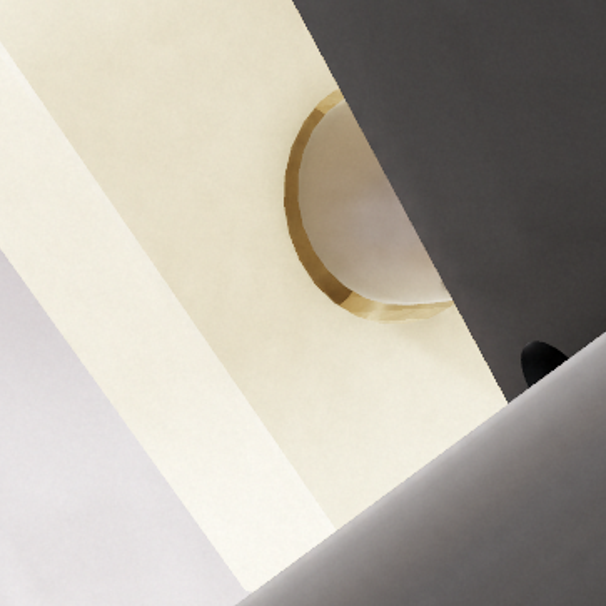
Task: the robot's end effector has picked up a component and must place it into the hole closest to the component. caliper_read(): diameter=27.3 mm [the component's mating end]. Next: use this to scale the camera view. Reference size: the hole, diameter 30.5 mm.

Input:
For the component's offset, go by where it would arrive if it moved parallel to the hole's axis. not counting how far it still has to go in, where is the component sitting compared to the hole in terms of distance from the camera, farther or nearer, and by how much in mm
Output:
nearer, 1.8 mm

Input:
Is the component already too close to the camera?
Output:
Yes

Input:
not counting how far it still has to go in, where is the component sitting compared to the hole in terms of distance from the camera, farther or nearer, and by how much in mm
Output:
nearer, 1.8 mm

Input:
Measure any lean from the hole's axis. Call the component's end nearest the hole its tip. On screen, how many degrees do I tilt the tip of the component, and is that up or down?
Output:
3°, up
